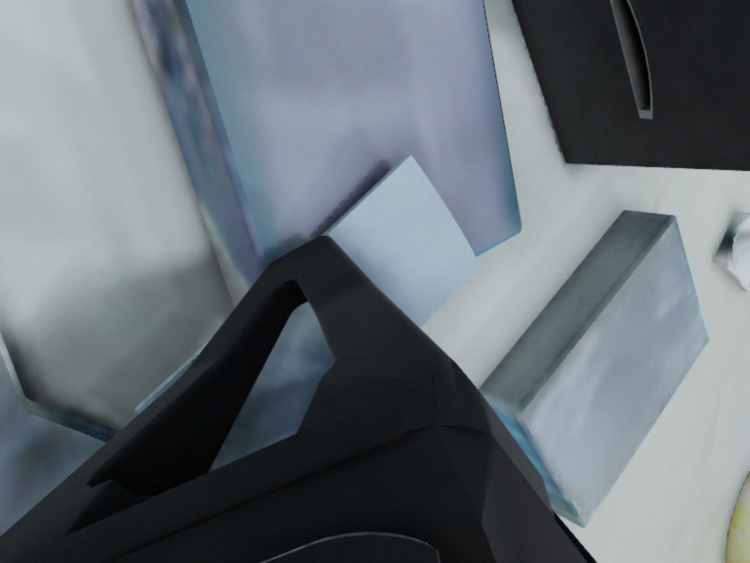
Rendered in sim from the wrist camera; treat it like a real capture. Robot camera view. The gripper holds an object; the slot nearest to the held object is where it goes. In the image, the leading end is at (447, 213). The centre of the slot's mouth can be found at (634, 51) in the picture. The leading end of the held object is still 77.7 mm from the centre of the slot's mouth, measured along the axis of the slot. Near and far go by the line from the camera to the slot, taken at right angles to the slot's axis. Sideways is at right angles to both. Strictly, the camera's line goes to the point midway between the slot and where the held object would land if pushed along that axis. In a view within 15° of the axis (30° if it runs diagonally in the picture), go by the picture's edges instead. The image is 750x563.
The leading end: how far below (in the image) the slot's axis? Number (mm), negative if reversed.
-4

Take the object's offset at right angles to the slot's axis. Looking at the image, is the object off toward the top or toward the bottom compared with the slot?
It's off toward the top of the image.

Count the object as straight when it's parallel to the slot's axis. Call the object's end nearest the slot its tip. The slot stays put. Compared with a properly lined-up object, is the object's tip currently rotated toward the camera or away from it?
The tip is rotated 12.6° toward the camera.

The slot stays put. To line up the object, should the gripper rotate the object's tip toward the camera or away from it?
Rotate the tip 12.6° away from the camera.

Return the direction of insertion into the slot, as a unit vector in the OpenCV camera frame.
[0.66, -0.64, 0.39]

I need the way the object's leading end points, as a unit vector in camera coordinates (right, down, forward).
[0.71, -0.68, 0.18]

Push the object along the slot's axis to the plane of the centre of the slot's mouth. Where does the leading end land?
(624, 40)

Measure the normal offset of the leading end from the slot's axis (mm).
4 mm
